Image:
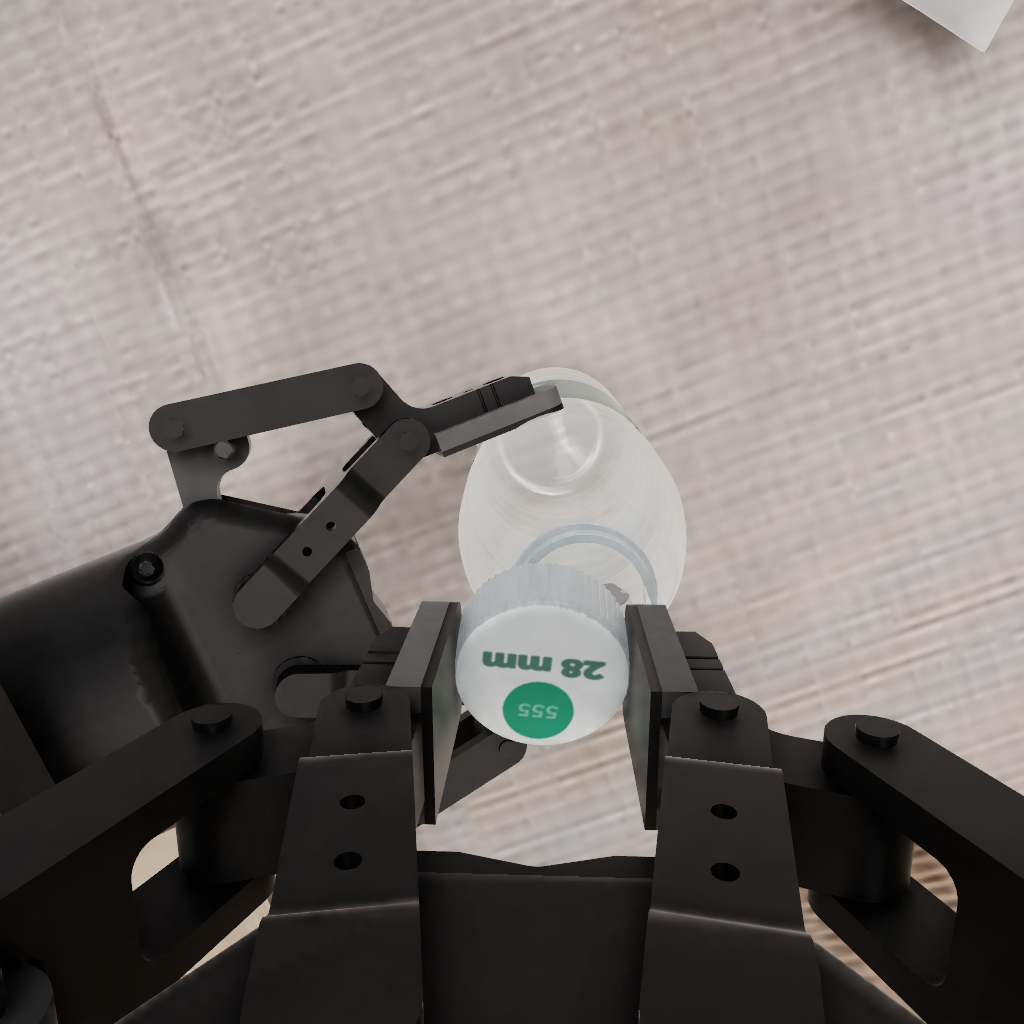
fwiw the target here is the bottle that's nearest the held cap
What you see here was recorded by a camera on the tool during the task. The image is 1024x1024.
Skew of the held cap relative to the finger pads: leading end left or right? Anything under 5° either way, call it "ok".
ok
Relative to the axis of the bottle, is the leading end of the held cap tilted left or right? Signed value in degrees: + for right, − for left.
3
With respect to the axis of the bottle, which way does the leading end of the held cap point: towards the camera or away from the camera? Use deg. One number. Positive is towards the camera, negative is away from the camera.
12
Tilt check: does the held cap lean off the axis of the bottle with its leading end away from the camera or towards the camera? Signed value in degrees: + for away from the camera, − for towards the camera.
-12
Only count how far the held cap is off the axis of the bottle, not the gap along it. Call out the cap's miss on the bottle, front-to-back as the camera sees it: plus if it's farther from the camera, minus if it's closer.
-3 mm
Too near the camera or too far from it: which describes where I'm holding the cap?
Too near the camera.
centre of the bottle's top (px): (588, 623)
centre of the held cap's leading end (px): (542, 635)
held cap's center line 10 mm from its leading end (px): (542, 667)
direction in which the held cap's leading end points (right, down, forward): [0.04, -0.43, 0.90]
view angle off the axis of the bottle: 21°
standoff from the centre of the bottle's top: 11 mm
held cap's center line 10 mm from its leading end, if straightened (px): (543, 656)
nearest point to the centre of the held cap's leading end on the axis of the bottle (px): (592, 644)
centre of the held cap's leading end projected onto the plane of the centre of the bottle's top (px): (541, 614)
